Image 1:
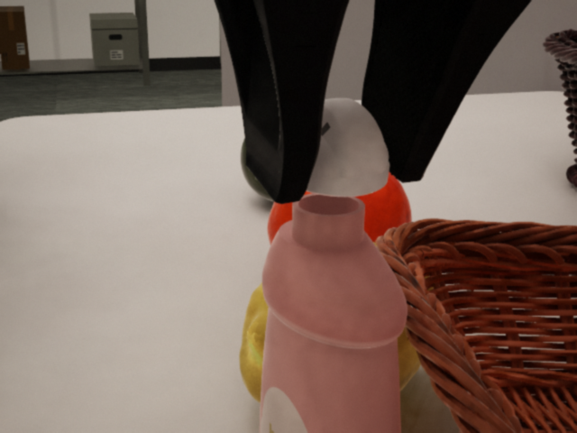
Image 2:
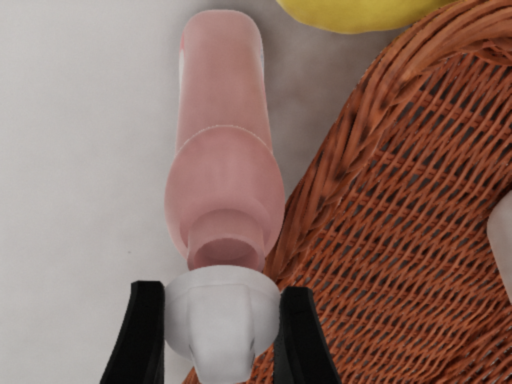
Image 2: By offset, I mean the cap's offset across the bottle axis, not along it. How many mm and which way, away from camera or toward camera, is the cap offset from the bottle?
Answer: 3.4 mm away from the camera.

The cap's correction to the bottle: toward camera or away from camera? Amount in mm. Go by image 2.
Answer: Toward camera, 3.4 mm.

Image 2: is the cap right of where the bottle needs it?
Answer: no

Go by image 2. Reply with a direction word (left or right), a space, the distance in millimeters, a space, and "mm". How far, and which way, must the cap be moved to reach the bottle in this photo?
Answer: right 1.5 mm

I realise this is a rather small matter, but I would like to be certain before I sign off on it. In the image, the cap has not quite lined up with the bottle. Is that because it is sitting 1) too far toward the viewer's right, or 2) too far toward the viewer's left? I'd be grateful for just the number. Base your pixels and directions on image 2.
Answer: 2

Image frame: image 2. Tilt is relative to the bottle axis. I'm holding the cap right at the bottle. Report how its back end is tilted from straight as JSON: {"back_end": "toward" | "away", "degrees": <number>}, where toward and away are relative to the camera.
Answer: {"back_end": "away", "degrees": 6}
